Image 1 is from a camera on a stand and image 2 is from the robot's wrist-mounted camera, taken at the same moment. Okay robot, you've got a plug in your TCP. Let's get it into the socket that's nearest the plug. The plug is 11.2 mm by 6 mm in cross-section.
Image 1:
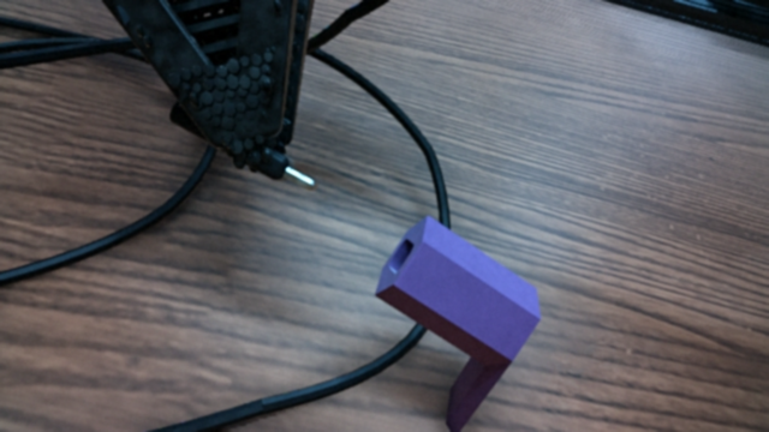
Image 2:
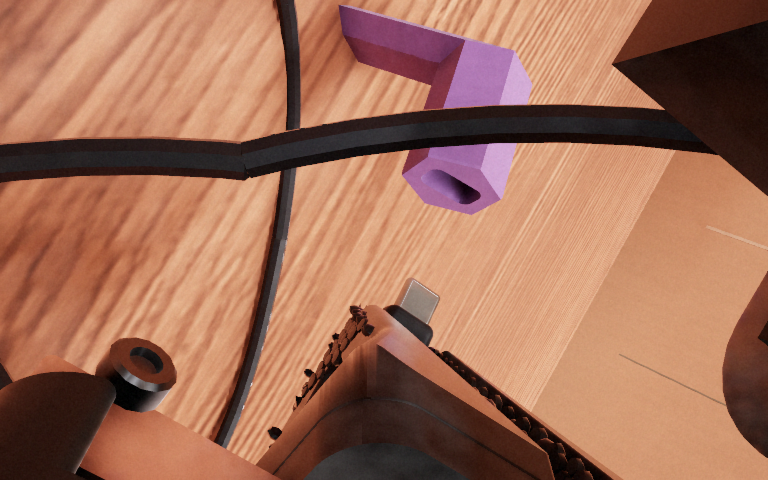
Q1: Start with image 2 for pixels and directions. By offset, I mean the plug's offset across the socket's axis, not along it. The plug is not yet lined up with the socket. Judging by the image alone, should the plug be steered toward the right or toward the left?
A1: Toward the left

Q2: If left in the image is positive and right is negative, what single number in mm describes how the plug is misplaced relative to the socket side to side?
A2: -1 mm

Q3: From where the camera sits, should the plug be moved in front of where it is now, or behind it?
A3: behind

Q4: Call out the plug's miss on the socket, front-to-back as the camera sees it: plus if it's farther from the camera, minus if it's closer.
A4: -2 mm

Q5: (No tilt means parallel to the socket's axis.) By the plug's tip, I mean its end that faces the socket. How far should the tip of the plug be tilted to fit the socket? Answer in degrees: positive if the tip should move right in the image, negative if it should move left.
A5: -8.1°

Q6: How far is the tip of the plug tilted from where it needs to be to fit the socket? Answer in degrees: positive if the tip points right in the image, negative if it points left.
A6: +8.1°

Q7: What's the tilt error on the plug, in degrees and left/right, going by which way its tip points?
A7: 8.1° right
